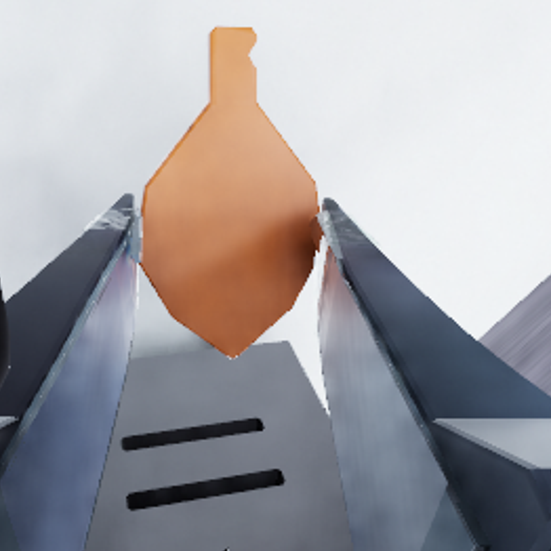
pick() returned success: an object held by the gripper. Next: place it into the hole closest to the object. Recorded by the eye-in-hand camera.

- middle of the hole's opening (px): x=207, y=488
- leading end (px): x=232, y=356
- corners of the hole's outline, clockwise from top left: x=126, y=493, x=280, y=468, x=286, y=484, x=127, y=511
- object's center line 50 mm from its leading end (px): x=231, y=74
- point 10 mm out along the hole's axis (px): x=207, y=449
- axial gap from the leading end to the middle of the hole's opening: 32.7 mm
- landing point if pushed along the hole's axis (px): x=230, y=494
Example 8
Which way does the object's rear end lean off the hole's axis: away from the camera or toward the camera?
away
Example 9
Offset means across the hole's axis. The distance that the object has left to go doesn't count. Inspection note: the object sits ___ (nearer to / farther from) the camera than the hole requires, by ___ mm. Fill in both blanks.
Nearer to, 1.7 mm
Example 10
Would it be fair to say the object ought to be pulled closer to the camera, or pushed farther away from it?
pushed
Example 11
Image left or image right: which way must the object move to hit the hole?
Image left
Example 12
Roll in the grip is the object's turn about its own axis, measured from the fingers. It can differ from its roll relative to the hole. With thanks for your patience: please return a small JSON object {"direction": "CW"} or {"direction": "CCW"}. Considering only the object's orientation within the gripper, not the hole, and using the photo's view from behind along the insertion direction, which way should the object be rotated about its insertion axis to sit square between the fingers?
{"direction": "CW"}
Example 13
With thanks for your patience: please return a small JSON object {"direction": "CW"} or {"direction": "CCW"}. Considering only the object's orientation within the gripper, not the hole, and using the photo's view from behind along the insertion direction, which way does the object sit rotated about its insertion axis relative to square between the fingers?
{"direction": "CCW"}
